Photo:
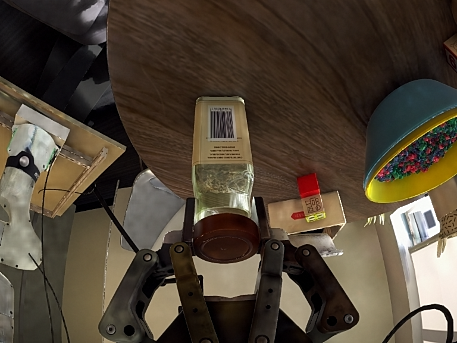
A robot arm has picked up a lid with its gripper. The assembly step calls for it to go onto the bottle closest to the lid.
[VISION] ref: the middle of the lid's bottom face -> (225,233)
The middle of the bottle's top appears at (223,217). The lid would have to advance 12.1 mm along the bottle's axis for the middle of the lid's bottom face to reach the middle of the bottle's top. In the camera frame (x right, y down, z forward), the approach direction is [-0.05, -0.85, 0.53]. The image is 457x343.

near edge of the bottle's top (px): (223,206)
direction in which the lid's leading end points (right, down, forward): [-0.05, -0.65, 0.76]
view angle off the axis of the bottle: 70 deg
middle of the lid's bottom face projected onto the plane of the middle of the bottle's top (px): (224,217)

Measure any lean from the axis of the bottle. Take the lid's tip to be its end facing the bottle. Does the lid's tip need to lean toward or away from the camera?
It needs to lean toward the camera.

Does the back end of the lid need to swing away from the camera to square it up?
Yes

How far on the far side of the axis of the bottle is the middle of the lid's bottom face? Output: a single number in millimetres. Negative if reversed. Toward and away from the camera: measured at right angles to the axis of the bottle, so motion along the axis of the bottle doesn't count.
+0.1

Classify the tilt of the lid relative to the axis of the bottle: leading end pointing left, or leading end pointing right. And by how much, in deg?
0 deg

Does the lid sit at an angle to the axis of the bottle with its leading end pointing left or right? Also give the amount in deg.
0 deg
